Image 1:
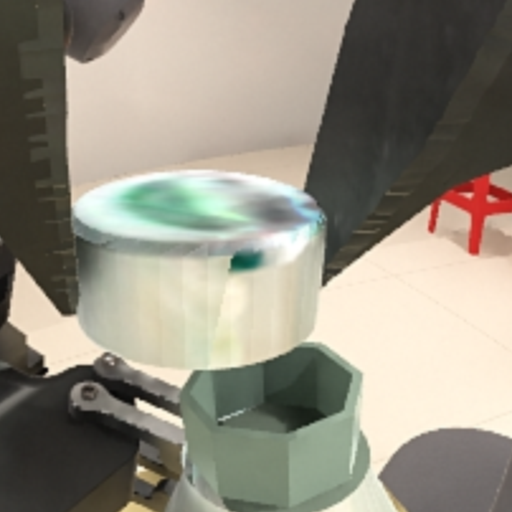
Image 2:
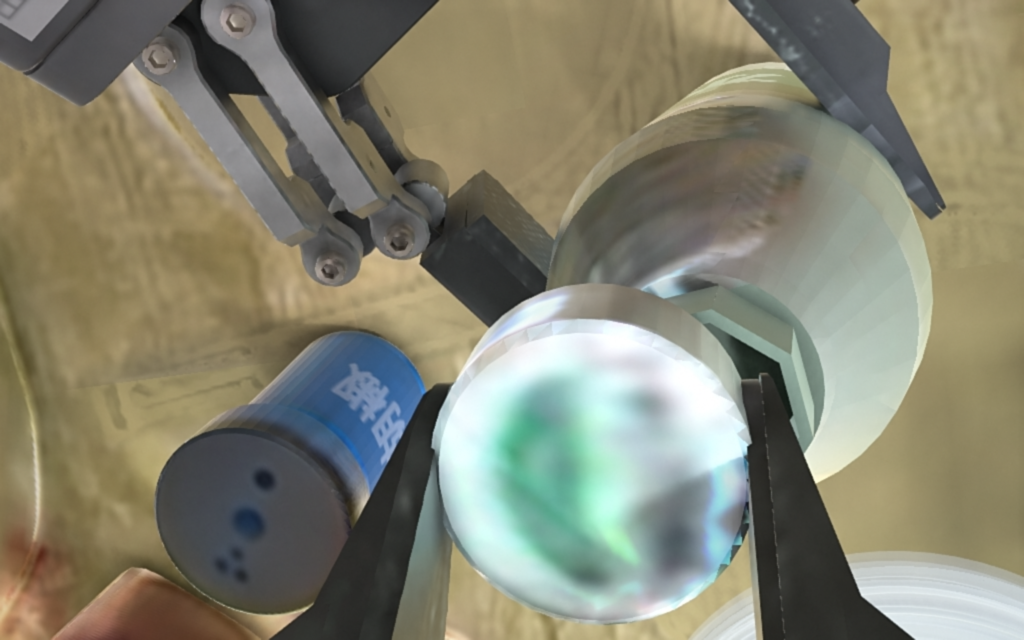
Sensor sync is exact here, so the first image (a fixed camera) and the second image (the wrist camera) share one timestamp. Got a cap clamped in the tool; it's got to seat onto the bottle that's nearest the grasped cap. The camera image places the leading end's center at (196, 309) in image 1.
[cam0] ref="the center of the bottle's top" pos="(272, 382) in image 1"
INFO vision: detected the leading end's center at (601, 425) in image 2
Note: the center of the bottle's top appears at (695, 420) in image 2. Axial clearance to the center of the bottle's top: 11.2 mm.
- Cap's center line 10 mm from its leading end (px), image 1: (197, 235)
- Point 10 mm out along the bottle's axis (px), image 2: (687, 453)
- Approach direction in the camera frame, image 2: [0.23, -0.27, 0.94]
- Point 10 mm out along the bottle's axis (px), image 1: (269, 317)
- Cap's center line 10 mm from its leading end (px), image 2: (594, 463)
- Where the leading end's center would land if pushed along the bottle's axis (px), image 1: (205, 381)
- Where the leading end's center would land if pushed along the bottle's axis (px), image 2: (617, 390)
